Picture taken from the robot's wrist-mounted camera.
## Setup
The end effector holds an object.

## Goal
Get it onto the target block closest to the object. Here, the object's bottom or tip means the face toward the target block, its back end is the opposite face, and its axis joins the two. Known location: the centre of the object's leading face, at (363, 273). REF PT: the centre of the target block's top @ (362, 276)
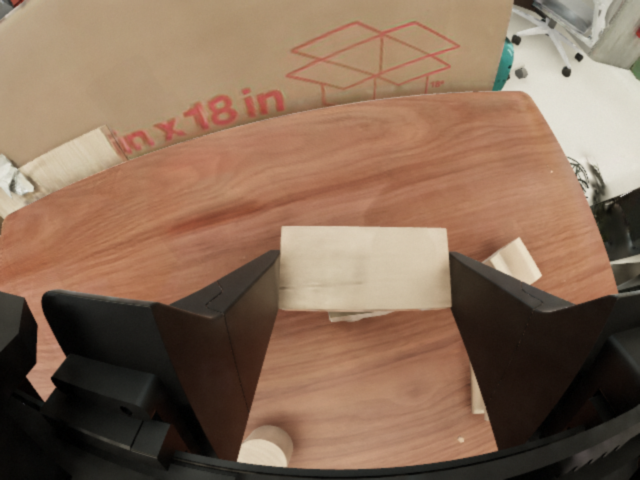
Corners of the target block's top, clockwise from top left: (319, 245), (393, 235), (406, 307), (329, 319)
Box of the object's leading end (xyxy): [283, 236, 438, 310]
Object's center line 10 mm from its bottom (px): (366, 269)
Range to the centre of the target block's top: 12.1 cm
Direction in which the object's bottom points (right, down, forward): [0.03, 0.26, 0.96]

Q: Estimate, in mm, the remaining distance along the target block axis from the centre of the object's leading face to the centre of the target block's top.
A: Unclear from nearly end-on: about 0 to 8 mm. A look from the side would settle it.
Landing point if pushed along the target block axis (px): (362, 274)
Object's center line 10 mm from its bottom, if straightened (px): (366, 268)

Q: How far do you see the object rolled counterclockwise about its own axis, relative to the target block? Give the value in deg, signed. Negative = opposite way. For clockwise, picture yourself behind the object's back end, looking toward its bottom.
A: -8

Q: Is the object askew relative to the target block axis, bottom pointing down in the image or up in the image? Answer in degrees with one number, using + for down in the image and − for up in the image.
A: -2

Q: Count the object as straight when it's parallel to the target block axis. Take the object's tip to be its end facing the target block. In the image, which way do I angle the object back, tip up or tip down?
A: Tip down

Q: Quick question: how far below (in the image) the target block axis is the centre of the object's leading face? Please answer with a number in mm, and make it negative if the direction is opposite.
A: -1
